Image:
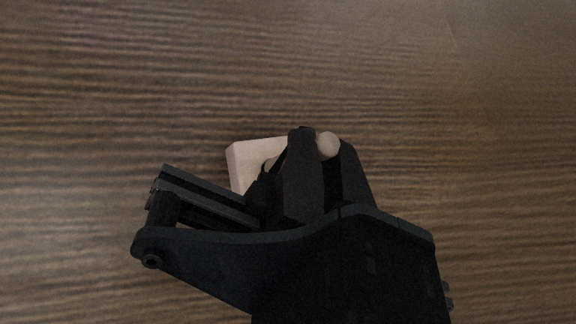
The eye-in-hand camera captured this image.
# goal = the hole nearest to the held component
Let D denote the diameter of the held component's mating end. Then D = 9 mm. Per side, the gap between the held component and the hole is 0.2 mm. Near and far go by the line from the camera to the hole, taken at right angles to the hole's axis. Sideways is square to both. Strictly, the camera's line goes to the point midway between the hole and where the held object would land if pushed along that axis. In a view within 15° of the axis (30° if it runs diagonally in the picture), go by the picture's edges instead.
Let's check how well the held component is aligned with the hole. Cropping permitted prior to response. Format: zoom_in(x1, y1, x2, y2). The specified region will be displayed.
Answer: zoom_in(230, 120, 330, 220)
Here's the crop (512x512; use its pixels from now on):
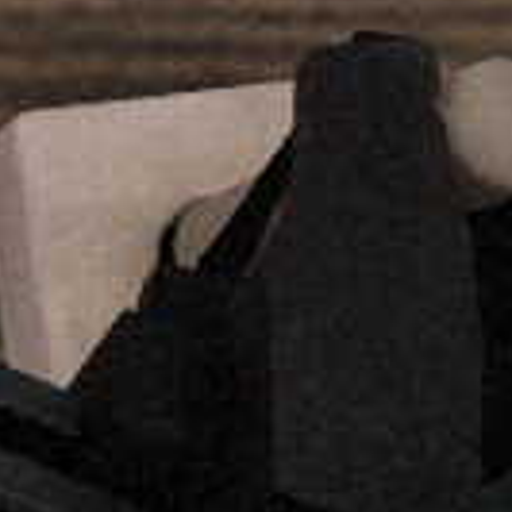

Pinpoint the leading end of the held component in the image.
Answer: (225, 251)

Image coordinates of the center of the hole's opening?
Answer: (217, 257)

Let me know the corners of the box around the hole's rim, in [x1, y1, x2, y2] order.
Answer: [160, 197, 275, 317]

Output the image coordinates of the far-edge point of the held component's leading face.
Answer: (270, 230)

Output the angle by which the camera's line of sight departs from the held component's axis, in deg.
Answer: 24 degrees

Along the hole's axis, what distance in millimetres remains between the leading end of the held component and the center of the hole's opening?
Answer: 3.2 mm

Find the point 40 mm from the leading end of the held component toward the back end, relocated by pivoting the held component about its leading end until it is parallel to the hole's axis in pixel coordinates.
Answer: (405, 164)

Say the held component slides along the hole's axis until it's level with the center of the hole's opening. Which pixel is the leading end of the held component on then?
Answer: (213, 257)

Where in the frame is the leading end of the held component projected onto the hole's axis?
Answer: (229, 251)

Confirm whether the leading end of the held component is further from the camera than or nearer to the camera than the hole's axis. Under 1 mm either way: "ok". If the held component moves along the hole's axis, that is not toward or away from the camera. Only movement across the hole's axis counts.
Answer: ok

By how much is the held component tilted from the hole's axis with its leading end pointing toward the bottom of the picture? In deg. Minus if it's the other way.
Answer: 0

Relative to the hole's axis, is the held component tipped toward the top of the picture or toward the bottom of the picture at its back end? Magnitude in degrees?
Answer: 0 degrees

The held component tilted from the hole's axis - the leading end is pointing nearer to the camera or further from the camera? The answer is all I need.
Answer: Nearer
